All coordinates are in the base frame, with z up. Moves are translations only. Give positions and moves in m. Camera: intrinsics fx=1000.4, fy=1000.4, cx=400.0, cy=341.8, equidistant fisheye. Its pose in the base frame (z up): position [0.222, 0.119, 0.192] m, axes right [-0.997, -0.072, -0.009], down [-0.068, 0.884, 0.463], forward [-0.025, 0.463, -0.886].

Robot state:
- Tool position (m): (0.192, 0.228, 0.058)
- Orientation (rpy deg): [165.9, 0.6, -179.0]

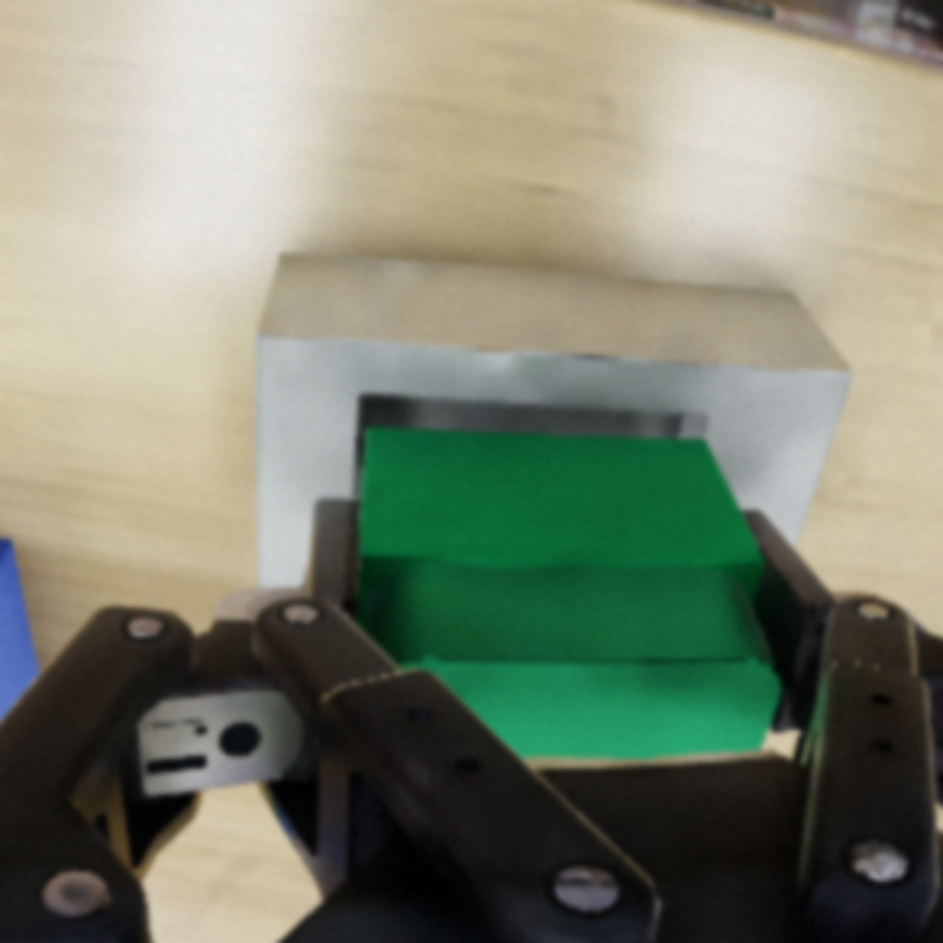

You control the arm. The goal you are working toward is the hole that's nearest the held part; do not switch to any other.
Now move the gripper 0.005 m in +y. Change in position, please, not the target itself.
(0.000, 0.005, 0.000)

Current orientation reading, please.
[165.9, 0.6, -179.0]
